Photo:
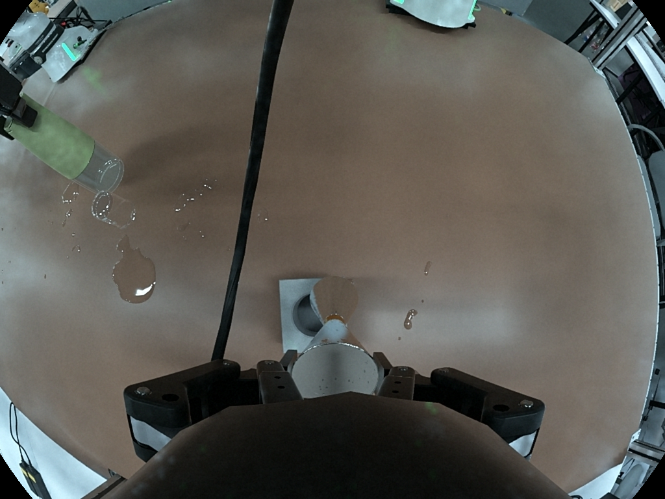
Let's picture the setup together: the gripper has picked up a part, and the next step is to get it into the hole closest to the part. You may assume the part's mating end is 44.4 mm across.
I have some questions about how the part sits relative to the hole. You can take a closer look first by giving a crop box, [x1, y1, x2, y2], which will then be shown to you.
[210, 190, 460, 440]
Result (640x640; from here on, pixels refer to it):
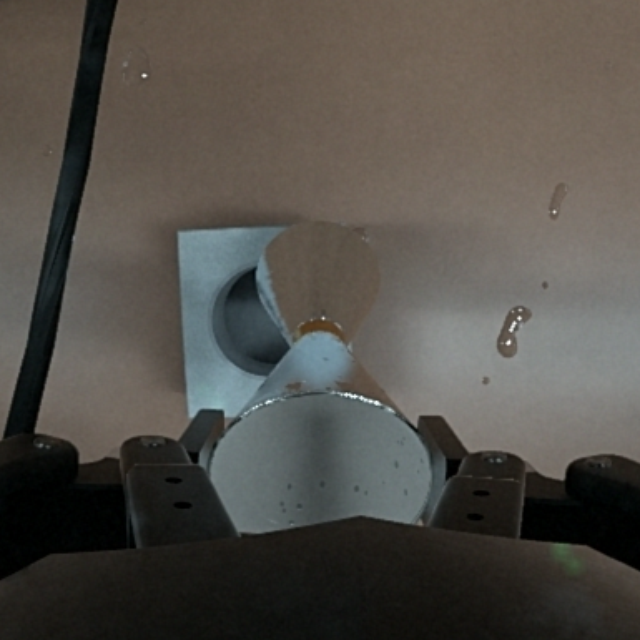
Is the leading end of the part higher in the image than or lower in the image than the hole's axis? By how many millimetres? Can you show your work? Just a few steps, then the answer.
Leading end at (318, 279), hole at (268, 320)
Gap along the axis ≈ 28.1 mm
Pushed straight in, it lands at (318, 277)
Its miss has a component of 43.4 px up in the image
Scale that way ≈ 2.49 px/mm
Offset = 43.4 / 2.49 = 17.4 mm
So: 17.4 mm higher
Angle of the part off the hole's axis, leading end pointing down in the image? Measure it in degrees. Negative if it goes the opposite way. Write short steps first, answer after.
Leading end at (318, 279)
50 mm back along its center line: (319, 343)
If it were straight, that would be at (319, 283)
The difference has a component of 60.8 px down in the image
At about 3.44 px/mm, that's 60.8 / 3.44 = 17.7 mm
Its back end leans asin(17.7 / 50) = 21° that way, so its leading end points up in the image
So: -21
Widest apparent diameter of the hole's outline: 114 px
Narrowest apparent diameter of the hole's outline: 111 px
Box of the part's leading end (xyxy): [256, 220, 380, 334]
